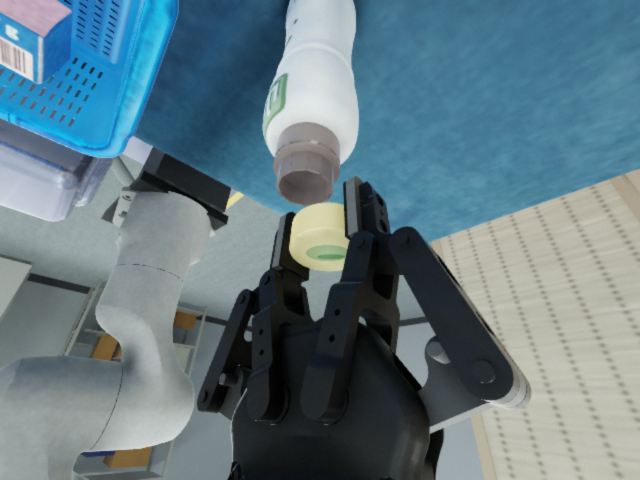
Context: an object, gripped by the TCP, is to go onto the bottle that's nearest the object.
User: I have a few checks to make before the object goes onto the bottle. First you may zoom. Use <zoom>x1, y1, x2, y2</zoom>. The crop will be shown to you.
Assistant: <zoom>240, 110, 440, 310</zoom>
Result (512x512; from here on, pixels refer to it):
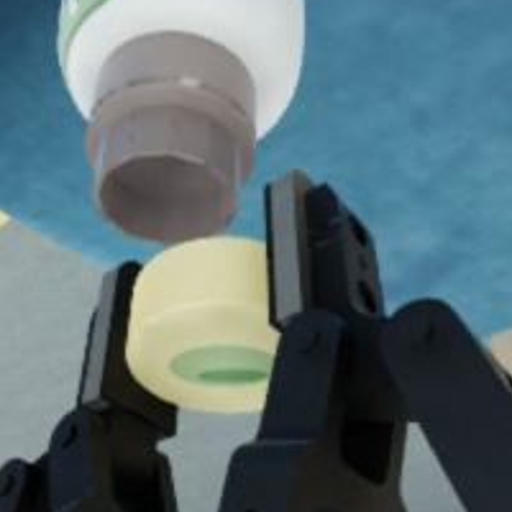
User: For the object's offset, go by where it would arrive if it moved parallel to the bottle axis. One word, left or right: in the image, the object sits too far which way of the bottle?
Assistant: right
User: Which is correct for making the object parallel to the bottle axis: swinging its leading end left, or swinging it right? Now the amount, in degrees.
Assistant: 0°
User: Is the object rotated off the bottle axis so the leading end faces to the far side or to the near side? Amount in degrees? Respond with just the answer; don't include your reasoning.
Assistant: far side, 5°
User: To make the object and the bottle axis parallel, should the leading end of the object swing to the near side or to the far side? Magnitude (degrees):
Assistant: near side, 5°
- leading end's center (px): (226, 297)
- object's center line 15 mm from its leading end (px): (225, 354)
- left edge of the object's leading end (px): (134, 290)
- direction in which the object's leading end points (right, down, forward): [0.04, -0.81, 0.58]
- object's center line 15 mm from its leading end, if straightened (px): (224, 358)
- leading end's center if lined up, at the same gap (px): (156, 294)
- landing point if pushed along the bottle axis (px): (230, 204)
